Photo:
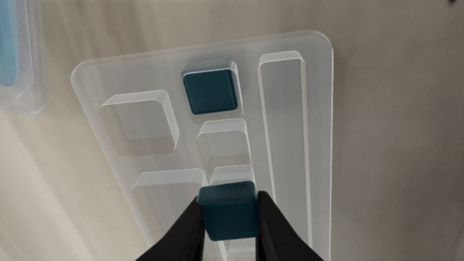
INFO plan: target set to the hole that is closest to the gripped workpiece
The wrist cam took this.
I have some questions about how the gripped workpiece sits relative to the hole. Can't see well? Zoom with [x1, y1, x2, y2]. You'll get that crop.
[160, 101, 320, 261]
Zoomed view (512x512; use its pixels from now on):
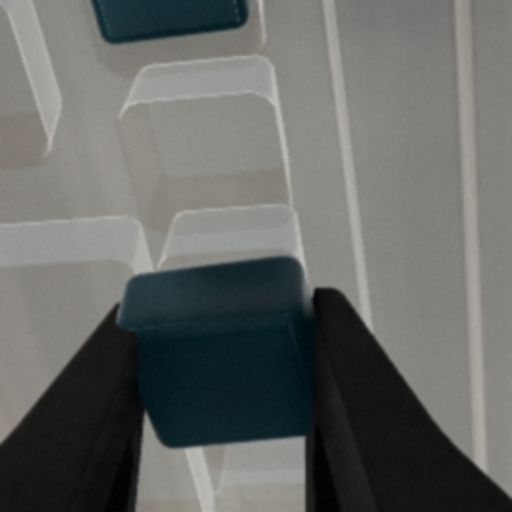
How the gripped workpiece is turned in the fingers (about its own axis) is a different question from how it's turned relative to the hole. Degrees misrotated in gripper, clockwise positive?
-15°
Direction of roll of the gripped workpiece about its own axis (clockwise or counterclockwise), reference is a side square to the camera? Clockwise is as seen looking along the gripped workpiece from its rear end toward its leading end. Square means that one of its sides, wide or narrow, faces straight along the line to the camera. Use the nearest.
Counterclockwise
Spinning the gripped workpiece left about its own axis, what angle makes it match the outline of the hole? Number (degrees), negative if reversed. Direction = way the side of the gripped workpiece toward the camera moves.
-4
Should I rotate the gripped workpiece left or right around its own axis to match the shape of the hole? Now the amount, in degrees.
4° right
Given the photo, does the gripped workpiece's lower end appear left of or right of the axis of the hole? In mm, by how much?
5.7 mm right
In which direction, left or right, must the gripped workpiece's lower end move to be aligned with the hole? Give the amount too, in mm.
5.7 mm left
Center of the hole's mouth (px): [206, 167]
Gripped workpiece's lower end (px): [230, 321]
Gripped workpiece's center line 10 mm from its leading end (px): [224, 389]
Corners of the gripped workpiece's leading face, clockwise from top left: [123, 268], [300, 244], [332, 371], [169, 389]
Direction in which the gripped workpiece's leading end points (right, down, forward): [0.06, -0.54, 0.84]
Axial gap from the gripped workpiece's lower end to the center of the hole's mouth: 28.5 mm
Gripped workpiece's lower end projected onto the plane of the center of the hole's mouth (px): [246, 171]
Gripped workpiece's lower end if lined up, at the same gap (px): [182, 316]
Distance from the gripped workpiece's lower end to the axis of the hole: 5.7 mm
